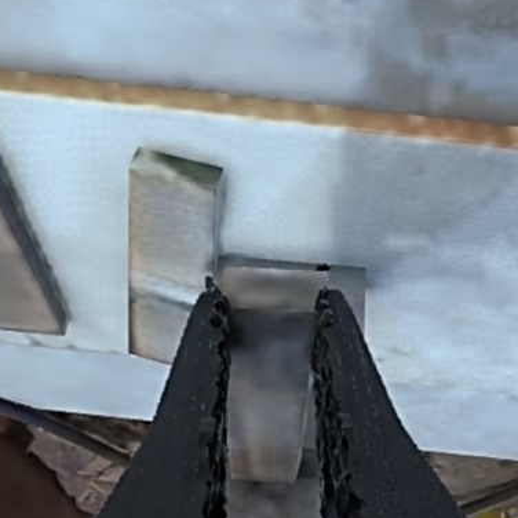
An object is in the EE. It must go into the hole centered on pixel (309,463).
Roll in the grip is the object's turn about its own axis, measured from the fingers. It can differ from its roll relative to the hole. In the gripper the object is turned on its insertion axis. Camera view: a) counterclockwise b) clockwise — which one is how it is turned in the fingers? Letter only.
b
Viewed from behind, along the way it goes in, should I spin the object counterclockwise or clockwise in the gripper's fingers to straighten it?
counterclockwise
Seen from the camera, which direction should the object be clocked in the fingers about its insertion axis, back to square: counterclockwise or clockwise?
counterclockwise
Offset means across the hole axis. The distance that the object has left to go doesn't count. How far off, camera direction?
3 mm too close to the camera.
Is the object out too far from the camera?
No
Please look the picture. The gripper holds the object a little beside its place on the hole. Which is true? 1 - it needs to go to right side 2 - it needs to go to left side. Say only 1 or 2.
1
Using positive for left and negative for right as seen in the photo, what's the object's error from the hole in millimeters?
+12 mm
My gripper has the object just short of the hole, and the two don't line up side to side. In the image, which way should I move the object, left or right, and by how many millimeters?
Right, 12 mm
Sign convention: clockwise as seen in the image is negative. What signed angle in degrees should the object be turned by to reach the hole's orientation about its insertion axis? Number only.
3
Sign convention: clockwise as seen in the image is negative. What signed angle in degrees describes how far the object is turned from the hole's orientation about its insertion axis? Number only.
-3
